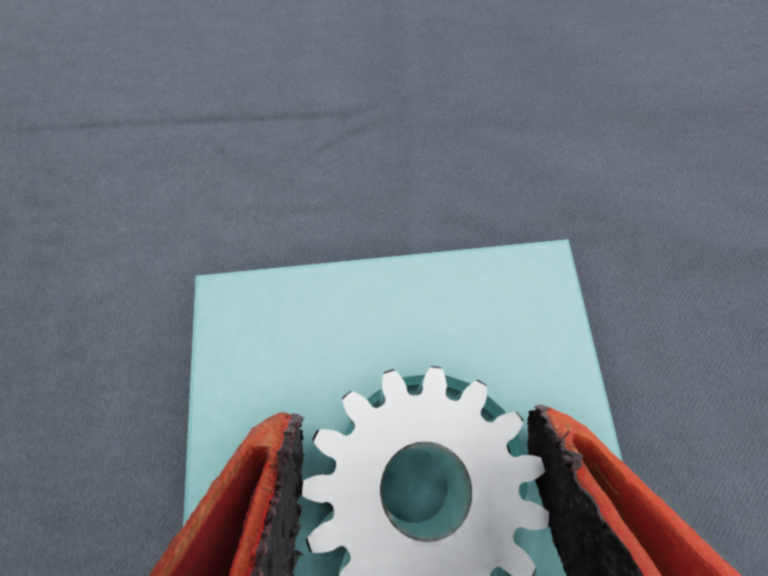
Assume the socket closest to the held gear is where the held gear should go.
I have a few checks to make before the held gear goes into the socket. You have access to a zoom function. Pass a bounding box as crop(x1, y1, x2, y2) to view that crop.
crop(190, 146, 620, 576)
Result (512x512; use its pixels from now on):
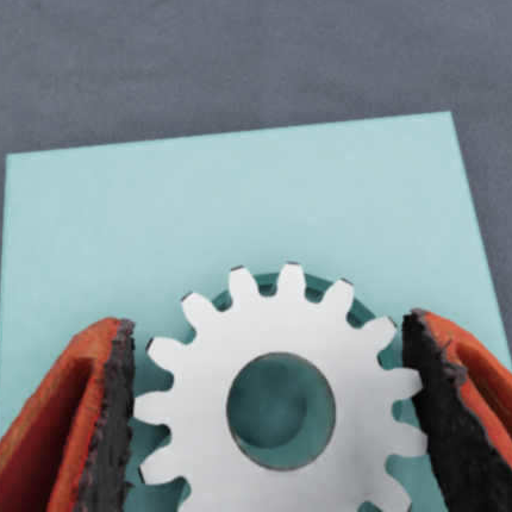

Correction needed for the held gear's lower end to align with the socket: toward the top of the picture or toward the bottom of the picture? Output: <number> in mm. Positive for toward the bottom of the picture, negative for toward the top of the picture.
-3.4

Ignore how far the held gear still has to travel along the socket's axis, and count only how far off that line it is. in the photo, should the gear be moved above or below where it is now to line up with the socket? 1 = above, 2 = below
1

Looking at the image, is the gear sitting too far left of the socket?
Yes

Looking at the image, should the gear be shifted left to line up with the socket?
No

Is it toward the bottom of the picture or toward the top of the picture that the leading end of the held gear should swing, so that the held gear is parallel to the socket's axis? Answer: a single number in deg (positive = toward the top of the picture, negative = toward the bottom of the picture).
1

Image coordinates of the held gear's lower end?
(266, 403)

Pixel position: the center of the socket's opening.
(288, 383)

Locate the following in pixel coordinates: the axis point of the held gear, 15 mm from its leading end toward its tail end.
(274, 406)

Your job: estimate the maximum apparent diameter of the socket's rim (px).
241

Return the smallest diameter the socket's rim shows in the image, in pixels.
223

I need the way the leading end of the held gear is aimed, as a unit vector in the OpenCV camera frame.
[-0.03, 0.35, 0.94]

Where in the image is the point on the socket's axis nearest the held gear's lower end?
(289, 383)

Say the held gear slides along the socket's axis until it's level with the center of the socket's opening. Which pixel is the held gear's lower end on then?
(265, 402)

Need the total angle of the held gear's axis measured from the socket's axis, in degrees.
4
